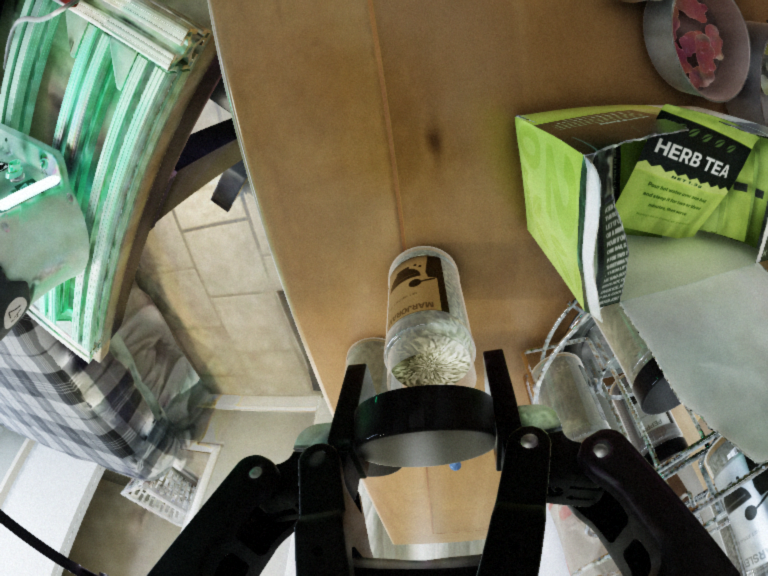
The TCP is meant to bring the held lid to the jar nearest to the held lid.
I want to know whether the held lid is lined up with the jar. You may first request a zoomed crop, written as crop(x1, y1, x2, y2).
crop(250, 180, 610, 540)
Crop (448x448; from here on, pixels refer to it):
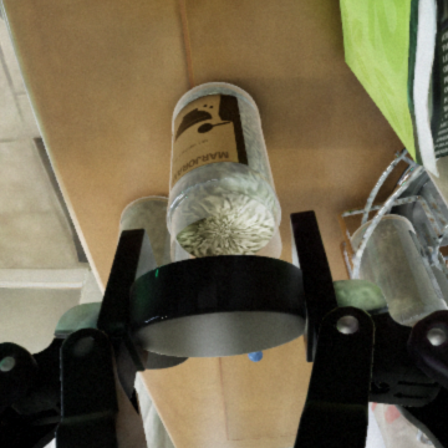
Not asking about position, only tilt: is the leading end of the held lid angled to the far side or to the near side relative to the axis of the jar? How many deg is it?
14.2° to the near side
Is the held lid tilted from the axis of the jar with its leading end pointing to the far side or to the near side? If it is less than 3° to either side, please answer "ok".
near side
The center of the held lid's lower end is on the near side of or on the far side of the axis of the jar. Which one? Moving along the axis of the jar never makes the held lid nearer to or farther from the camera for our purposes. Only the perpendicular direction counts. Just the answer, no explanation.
near side
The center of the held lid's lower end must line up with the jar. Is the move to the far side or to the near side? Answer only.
far side
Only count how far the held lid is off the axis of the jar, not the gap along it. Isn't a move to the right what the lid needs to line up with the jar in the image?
Yes
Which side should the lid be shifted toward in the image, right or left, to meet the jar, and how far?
Right, 3.1 mm
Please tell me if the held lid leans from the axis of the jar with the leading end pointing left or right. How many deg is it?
1.3° left
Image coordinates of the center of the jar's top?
(224, 230)
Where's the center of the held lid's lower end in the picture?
(217, 291)
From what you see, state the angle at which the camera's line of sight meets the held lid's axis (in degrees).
69.2
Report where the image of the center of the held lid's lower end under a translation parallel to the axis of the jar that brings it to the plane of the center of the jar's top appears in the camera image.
(212, 174)
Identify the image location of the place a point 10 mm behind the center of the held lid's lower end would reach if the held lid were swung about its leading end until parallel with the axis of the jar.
(219, 324)
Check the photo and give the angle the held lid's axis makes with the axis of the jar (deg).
14.2
